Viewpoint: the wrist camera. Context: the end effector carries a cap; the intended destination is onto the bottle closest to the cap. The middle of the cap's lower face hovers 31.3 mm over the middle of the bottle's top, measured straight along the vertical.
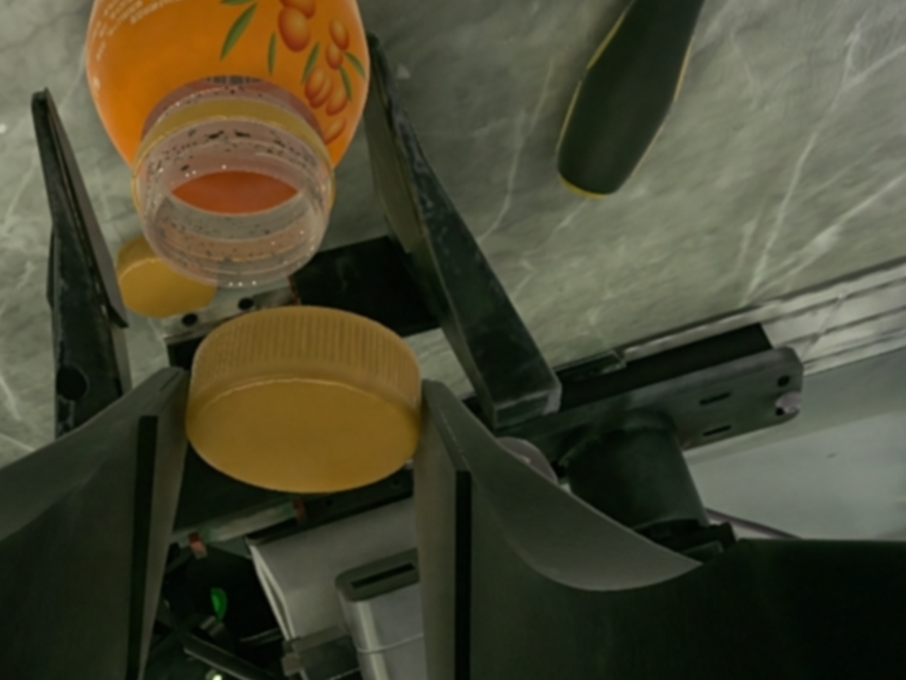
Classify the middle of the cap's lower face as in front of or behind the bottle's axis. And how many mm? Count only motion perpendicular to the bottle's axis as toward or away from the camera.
Behind, 5.9 mm

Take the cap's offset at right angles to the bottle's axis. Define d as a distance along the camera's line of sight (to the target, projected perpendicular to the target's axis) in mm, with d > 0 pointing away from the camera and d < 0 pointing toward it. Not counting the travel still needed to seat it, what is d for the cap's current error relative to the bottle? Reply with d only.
5.9

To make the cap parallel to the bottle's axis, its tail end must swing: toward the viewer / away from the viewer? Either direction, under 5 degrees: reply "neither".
neither

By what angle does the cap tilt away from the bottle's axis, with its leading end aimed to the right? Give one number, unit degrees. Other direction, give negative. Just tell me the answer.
8

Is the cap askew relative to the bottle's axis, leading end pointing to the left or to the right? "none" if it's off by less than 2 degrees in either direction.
Right

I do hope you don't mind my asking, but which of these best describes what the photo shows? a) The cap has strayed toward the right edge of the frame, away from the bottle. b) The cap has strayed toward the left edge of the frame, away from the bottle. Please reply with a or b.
a

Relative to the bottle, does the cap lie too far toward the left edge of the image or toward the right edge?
It lies too far toward the right edge.
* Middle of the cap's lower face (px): (308, 377)
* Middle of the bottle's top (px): (236, 231)
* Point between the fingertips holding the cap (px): (308, 370)
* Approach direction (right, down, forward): [-0.14, -0.77, 0.62]
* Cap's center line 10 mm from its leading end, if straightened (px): (312, 426)
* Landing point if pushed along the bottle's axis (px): (296, 248)
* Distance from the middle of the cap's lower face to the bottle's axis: 12.9 mm
